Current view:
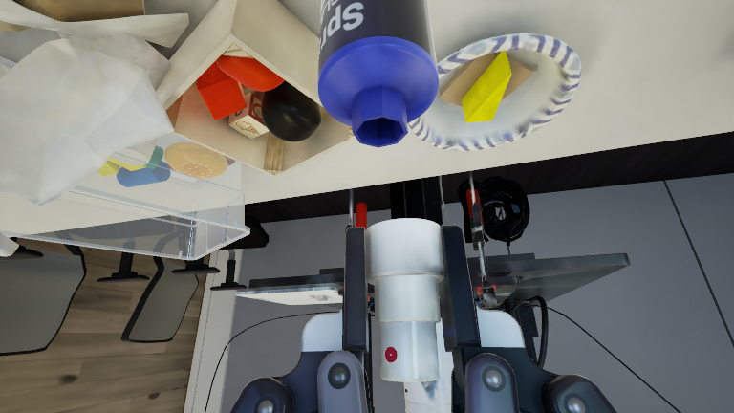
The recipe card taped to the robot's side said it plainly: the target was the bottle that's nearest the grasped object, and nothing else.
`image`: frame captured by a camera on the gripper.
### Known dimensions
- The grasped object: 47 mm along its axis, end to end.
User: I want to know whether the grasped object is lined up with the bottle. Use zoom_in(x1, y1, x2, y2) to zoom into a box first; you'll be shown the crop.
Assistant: zoom_in(160, 3, 570, 413)
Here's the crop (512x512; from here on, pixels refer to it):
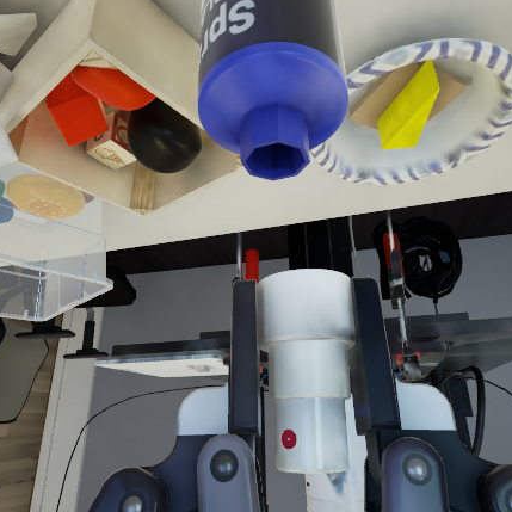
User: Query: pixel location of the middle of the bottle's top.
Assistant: (275, 162)
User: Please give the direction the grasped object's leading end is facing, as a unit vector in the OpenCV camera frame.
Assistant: [-0.01, -0.92, 0.40]
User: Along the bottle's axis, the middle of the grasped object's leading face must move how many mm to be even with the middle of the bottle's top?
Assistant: 40.6 mm
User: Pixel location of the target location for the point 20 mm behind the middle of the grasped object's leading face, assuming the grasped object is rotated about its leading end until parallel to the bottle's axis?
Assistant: (308, 356)
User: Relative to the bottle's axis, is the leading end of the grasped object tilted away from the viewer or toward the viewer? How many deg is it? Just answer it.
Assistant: 0.9° away
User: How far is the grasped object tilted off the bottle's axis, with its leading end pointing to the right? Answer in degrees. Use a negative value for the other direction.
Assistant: +0.3
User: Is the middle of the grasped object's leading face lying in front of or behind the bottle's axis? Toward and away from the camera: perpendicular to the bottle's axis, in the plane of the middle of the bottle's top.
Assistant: behind
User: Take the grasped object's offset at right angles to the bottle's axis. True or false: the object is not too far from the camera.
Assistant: False
